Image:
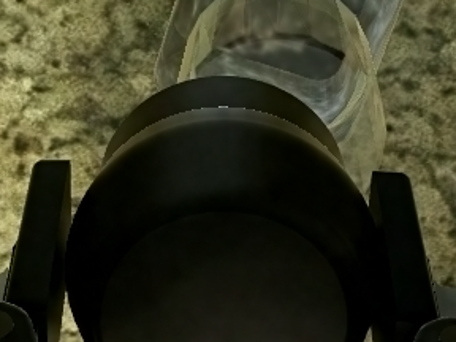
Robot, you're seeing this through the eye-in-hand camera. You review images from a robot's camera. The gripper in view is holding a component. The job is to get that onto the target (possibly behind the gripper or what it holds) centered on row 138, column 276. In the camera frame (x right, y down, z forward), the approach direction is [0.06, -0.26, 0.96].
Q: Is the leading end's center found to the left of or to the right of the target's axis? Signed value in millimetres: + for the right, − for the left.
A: -10.0
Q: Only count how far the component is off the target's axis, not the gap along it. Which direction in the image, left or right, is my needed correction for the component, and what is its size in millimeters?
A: Right, 10.0 mm
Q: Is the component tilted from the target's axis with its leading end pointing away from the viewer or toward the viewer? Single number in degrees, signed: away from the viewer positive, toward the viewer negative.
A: -0.2
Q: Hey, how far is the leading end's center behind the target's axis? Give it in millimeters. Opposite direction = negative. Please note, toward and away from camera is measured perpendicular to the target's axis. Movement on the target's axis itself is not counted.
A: 5.4
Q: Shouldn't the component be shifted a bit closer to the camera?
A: Yes
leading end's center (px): [222, 190]
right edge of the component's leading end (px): [346, 195]
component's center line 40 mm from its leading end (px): [223, 313]
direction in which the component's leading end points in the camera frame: [0.00, -0.27, 0.96]
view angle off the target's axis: 25.0°
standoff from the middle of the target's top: 13.2 mm
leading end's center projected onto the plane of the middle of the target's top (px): [226, 159]
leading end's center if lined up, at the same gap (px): [276, 168]
